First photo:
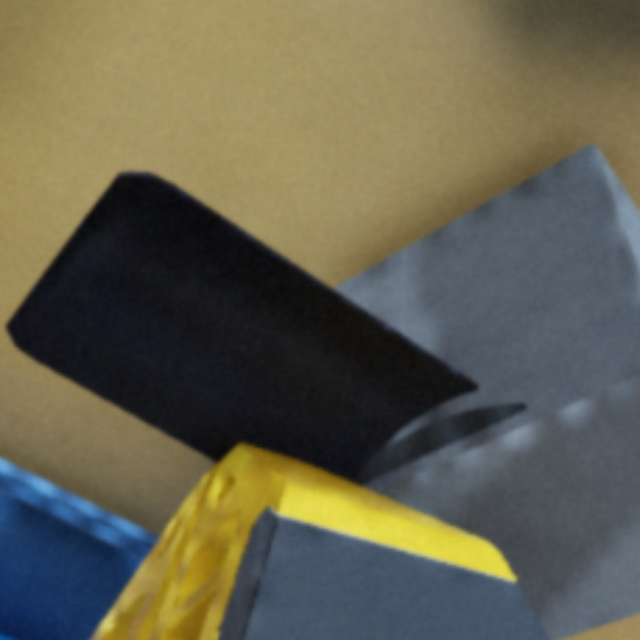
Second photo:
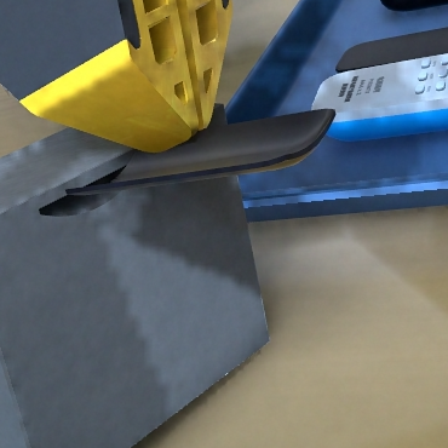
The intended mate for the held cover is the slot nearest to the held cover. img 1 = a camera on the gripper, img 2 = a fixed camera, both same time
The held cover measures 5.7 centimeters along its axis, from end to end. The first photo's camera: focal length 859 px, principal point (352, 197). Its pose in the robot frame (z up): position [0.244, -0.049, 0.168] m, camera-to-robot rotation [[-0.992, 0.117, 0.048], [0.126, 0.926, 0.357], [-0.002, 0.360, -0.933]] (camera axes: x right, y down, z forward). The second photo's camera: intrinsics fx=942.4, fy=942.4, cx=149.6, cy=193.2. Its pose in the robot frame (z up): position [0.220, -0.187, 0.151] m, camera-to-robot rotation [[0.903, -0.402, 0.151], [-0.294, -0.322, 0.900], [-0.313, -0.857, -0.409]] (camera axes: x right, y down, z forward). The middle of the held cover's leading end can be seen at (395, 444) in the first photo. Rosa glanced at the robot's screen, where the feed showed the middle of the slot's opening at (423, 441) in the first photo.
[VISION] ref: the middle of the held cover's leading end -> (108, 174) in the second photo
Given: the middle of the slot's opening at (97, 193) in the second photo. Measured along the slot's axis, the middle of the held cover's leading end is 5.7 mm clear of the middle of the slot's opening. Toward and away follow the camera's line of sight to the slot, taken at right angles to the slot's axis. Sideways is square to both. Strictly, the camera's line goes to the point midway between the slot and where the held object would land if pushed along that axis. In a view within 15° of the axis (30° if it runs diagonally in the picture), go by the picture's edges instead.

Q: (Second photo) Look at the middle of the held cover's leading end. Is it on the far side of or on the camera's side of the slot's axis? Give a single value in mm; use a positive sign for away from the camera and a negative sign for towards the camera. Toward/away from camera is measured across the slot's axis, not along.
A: -1.9
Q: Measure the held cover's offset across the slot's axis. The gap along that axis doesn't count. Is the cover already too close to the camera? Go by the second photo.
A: Yes
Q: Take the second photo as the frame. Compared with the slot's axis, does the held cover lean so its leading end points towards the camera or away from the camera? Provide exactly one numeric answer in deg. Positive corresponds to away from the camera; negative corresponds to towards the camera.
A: -11
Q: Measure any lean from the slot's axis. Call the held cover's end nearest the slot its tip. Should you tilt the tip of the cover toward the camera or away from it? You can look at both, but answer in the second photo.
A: away
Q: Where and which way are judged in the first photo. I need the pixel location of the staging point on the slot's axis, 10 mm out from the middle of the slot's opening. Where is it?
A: (387, 398)
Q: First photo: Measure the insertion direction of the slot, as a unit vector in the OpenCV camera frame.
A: [0.58, 0.76, 0.29]
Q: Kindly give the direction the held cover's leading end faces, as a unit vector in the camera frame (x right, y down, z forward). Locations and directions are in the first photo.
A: [0.79, 0.55, 0.28]
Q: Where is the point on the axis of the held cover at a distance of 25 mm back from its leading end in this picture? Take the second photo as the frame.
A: (192, 161)
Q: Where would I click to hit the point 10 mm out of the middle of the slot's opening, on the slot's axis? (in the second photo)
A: (122, 197)
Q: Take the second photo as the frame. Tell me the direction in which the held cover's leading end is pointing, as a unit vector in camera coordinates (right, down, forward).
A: [-0.82, 0.11, 0.56]
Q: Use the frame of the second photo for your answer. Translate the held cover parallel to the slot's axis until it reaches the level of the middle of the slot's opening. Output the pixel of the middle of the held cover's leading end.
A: (94, 172)
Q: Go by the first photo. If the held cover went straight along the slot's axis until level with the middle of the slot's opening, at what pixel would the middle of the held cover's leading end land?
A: (416, 469)
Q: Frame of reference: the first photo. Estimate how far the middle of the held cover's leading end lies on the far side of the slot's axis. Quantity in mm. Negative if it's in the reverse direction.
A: -4.6
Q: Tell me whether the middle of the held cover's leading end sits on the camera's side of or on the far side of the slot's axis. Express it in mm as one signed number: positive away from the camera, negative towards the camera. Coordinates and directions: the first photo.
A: -4.6
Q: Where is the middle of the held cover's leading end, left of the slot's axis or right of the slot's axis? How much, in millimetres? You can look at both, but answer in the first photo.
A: 3.5 mm left
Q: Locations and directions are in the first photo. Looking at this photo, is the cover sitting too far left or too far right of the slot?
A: It's sitting too far left.
